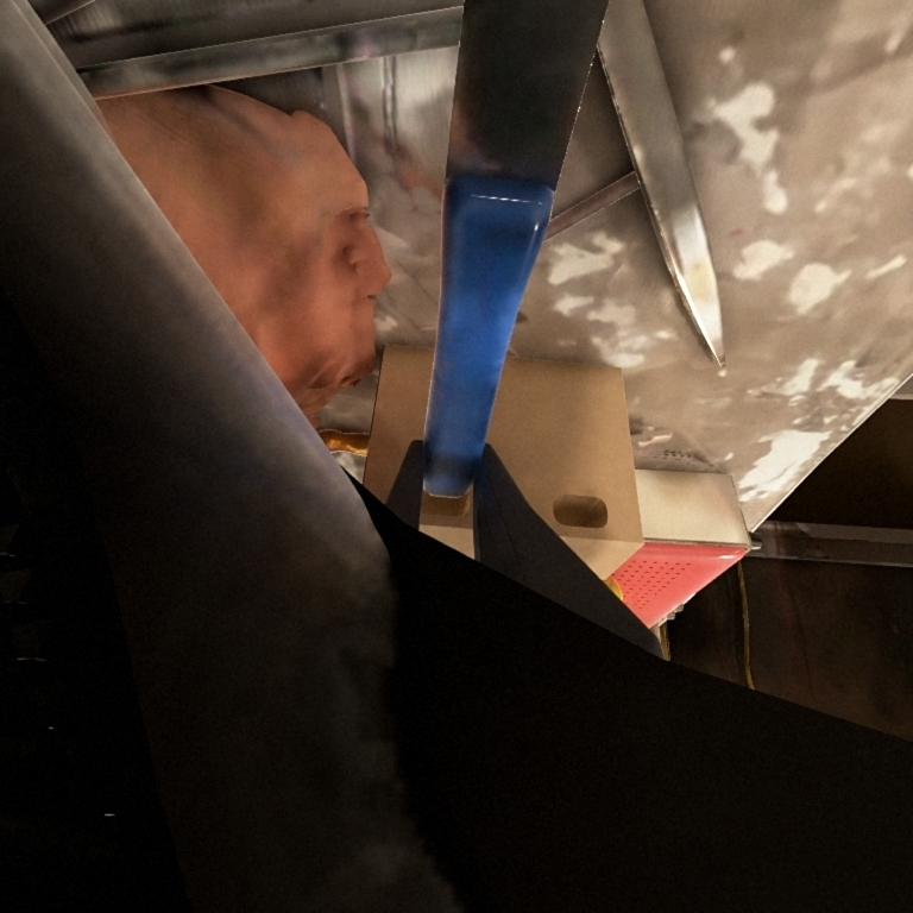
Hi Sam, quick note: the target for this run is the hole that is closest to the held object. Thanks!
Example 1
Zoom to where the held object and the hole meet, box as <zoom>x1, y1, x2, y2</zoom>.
<zoom>340, 360, 560, 580</zoom>
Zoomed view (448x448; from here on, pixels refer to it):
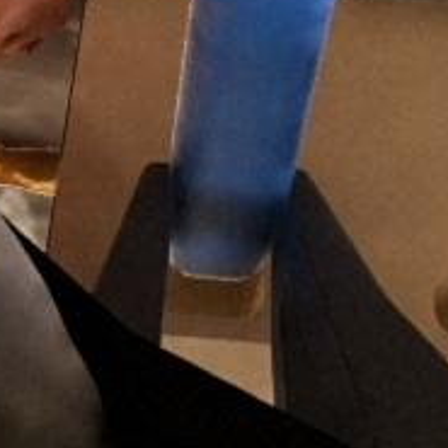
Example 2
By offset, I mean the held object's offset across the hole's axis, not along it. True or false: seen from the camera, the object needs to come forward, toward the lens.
False
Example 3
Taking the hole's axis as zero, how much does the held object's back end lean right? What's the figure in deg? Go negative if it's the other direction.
1
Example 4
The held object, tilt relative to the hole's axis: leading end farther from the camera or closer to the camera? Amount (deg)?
0°
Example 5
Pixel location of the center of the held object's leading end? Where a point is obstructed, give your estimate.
[213, 264]
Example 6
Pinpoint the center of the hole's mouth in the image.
[207, 282]
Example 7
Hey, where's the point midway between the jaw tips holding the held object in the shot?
[222, 195]
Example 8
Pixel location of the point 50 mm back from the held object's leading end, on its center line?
[251, 66]
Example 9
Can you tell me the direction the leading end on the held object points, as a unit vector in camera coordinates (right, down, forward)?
[-0.10, 0.49, 0.86]
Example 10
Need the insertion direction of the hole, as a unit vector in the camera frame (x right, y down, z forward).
[-0.09, 0.49, 0.86]
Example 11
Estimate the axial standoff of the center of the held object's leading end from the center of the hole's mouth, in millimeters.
11 mm
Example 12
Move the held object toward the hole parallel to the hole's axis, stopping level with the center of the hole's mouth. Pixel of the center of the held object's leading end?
[208, 294]
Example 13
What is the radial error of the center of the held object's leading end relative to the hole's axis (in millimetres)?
2 mm
